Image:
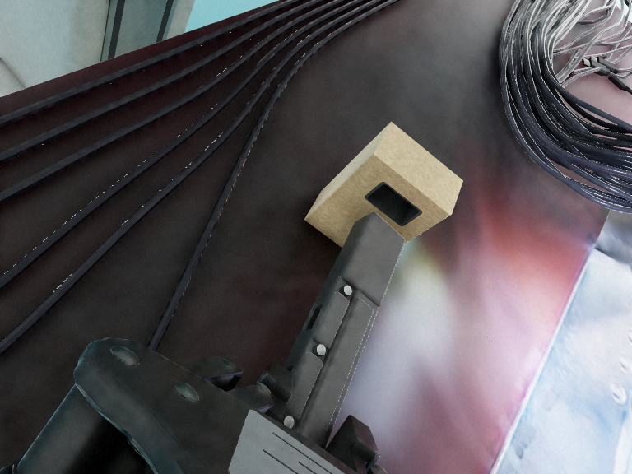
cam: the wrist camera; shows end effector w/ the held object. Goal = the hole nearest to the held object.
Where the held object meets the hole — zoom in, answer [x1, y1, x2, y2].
[220, 120, 490, 390]
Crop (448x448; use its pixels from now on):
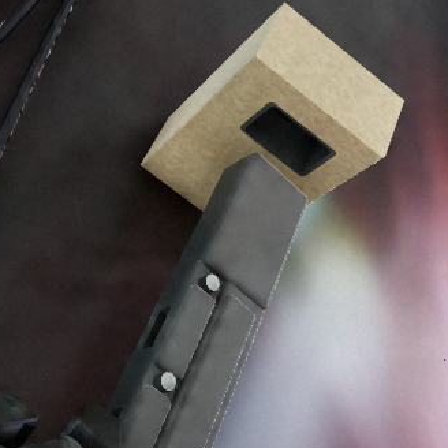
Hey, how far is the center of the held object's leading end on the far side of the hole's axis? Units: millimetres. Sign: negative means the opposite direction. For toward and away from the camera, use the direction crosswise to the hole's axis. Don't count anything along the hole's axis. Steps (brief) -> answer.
Leading end at (267, 182), hole at (287, 140)
Gap along the axis ≈ 15.3 mm
Pushed straight in, it lands at (287, 138)
Its miss has a component of 2.3 px closer to the camera
Scale that way ≈ 2.84 px/mm
Offset = 2.3 / 2.84 = 0.8 mm
Answer: -0.8
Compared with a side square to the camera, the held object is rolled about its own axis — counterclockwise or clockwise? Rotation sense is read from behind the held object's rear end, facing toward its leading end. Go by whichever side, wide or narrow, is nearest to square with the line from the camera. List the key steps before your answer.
Across its leading end, its midline runs from (239, 157) to (293, 206)
Square to the camera, that would run from (231, 166) to (303, 197)
So it's rolled about 28° clockwise
Answer: Clockwise
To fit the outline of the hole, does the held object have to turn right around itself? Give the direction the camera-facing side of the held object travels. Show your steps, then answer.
Across its leading end, its midline runs from (239, 157) to (293, 206)
Matched to the hole, that would run from (236, 159) to (296, 204)
So it's rolled about 7° right
Answer: No
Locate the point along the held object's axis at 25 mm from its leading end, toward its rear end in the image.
(231, 263)
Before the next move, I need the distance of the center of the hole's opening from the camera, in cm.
19.6 cm
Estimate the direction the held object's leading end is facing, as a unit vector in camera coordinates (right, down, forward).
[0.38, -0.70, 0.60]
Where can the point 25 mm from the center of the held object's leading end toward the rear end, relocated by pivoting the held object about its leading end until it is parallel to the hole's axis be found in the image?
(229, 264)
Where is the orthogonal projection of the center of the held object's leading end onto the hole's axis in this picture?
(267, 184)
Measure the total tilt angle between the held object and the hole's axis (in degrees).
1
